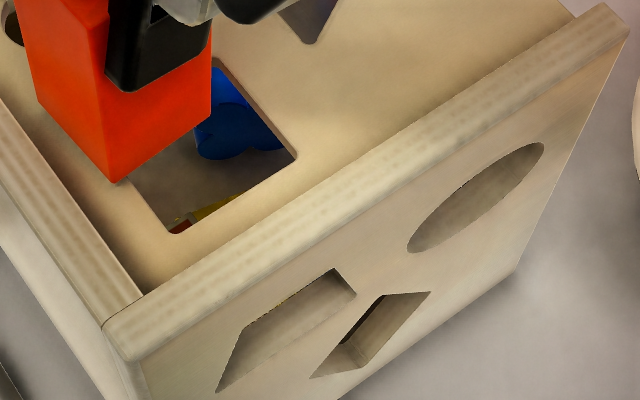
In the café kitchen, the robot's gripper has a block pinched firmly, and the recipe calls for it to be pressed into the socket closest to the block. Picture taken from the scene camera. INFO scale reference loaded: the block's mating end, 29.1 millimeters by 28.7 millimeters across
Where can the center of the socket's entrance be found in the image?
(195, 141)

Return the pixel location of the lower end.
(124, 108)

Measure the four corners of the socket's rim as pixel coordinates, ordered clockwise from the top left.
(89, 126), (215, 53), (301, 156), (172, 237)

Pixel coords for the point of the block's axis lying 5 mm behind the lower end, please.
(123, 97)

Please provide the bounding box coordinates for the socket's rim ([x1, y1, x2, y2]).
[89, 53, 301, 237]

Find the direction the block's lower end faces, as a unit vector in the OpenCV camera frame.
[-0.10, 0.44, 0.89]

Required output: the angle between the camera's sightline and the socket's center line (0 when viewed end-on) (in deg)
31°

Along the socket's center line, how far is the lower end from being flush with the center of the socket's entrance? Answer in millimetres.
1.3 mm

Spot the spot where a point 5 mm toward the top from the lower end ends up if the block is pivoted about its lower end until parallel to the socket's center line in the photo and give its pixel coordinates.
(122, 96)

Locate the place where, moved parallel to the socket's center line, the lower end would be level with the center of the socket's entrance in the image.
(125, 111)

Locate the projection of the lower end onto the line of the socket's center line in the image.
(194, 138)

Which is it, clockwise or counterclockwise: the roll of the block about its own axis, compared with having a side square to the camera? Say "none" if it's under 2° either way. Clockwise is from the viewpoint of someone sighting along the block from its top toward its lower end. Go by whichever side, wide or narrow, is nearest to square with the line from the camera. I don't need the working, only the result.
Counterclockwise

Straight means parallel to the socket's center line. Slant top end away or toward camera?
away

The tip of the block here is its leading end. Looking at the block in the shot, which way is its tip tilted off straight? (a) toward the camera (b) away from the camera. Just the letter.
b

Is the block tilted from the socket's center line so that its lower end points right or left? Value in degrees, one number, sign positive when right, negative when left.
-3

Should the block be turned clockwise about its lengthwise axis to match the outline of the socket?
Yes

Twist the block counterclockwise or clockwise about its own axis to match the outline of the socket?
Clockwise

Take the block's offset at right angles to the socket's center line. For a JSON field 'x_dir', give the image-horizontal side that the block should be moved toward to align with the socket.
right

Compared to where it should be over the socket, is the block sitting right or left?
left

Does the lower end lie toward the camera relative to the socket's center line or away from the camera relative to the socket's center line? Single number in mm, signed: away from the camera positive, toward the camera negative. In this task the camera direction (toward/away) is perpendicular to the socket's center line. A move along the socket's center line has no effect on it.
11.2

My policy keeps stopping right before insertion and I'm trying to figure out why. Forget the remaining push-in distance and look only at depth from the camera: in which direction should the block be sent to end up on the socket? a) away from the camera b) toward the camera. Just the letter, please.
b
